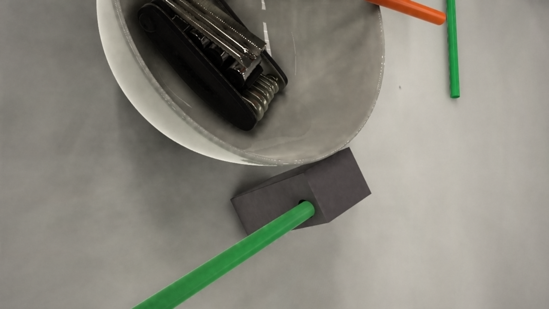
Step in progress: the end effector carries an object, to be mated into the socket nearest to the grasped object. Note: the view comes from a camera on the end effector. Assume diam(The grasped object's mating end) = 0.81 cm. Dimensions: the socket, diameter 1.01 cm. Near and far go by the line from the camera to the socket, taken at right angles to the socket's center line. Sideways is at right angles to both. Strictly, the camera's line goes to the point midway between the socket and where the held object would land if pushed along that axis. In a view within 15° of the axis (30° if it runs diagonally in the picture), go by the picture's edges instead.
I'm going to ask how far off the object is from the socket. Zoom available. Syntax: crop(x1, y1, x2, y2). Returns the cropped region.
crop(240, 160, 340, 260)
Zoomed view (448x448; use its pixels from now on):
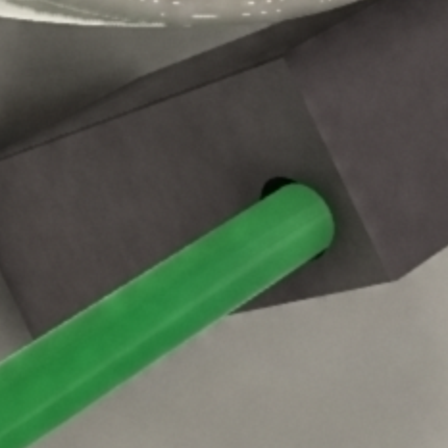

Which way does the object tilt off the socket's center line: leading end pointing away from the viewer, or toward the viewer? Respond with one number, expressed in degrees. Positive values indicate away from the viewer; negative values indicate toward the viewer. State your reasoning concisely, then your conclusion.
If it were straight, the object would be seen about 53° from end-on
It's seen about 46° from end-on
Its tail end leans 53 - 46 = 7° toward the viewer, so its leading end points away from the viewer
Answer: 7

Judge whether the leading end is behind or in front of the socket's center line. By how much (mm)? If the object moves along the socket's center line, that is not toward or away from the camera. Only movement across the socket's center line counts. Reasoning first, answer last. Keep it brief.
Leading end at (303, 218), socket at (293, 218)
Gap along the axis ≈ 0.6 mm
Pushed straight in, it lands at (307, 215)
Its miss has a component of 13.5 px toward the viewer
Scale that way ≈ 5.47 px/mm
Offset = 13.5 / 5.47 = 2.5 mm
Answer: in front, 2.5 mm
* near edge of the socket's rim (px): (317, 203)
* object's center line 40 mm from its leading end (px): (52, 380)
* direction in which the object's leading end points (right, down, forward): [0.65, -0.31, 0.69]
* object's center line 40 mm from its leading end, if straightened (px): (26, 391)
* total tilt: 7°
